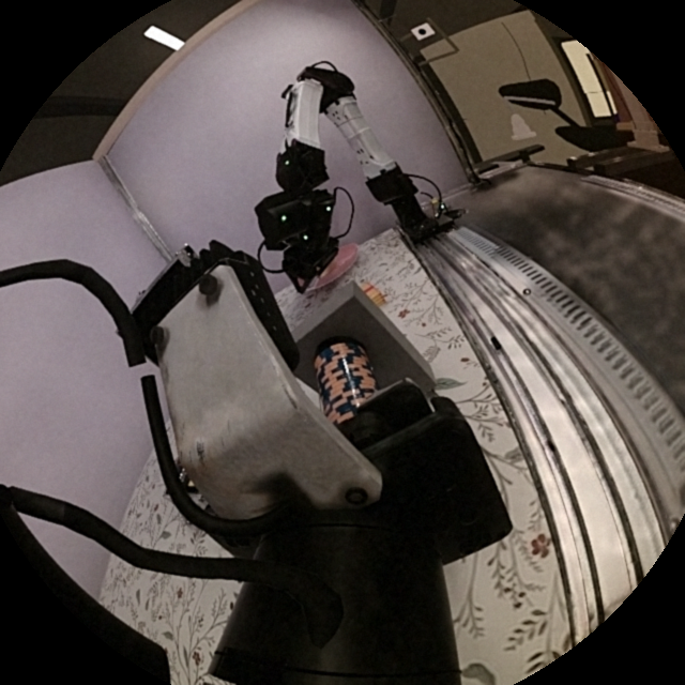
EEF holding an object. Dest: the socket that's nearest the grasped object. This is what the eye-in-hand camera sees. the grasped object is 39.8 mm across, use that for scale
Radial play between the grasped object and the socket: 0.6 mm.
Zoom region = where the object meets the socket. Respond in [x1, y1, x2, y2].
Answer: [260, 290, 410, 440]
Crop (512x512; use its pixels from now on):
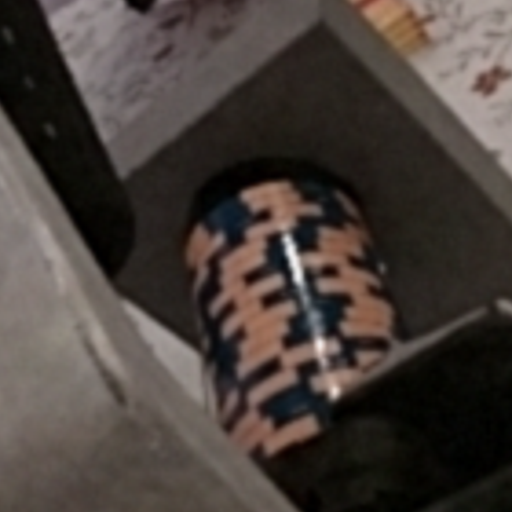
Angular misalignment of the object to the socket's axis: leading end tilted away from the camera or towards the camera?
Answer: towards
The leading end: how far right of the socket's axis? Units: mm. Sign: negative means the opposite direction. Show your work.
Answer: Leading end at [275, 250], socket at [277, 233]
Gap along the axis ≈ 6.0 mm
Pushed straight in, it lands at [276, 233]
Its miss has a component of 0.6 px left
Scale that way ≈ 4.51 px/mm
Offset = 0.6 / 4.51 = 0.1 mm
Final answer: -0.1
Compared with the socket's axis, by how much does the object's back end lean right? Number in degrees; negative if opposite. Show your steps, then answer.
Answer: Leading end at [275, 250]
30 mm back along its center line: [309, 358]
If it were straight, that would be at [273, 350]
The difference has a component of 36.9 px right
At about 5.2 px/mm, that's 36.9 / 5.2 = 7.1 mm
Its back end leans asin(7.1 / 30) = 14° that way, so its leading end points left
Final answer: 14
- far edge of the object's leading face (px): [272, 310]
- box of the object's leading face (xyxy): [185, 180, 363, 311]
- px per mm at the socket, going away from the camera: 3.5
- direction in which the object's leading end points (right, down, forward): [-0.22, -0.64, 0.73]
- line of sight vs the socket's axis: 39°
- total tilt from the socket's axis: 15°
